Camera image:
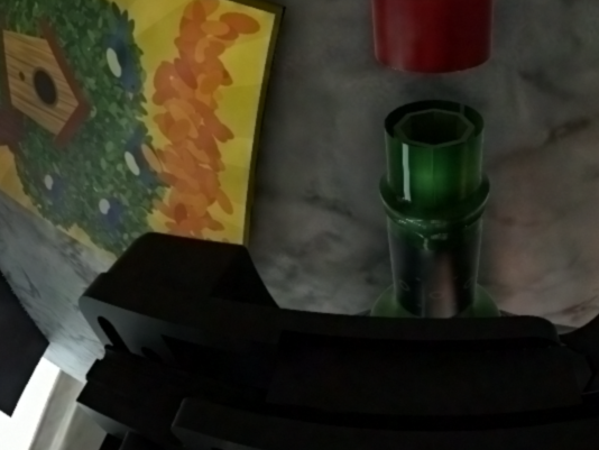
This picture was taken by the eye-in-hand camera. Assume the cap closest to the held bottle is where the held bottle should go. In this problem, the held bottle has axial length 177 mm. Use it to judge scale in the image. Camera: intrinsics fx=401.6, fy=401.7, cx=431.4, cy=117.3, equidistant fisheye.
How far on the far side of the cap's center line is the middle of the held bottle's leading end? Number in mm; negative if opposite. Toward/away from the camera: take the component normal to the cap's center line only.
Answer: 2

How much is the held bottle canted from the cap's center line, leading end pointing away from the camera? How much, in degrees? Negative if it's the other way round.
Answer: 1

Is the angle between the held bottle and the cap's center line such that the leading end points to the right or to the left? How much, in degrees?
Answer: 0°

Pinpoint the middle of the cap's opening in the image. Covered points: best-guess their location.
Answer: (433, 51)

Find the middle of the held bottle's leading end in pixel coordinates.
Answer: (434, 121)

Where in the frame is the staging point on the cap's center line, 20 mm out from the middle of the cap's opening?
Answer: (434, 136)

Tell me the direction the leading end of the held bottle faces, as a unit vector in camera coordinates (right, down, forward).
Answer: [-0.01, -0.88, -0.47]

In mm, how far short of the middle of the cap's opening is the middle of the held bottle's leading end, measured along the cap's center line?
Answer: 17 mm

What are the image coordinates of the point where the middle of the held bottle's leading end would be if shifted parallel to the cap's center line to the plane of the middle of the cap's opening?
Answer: (433, 49)
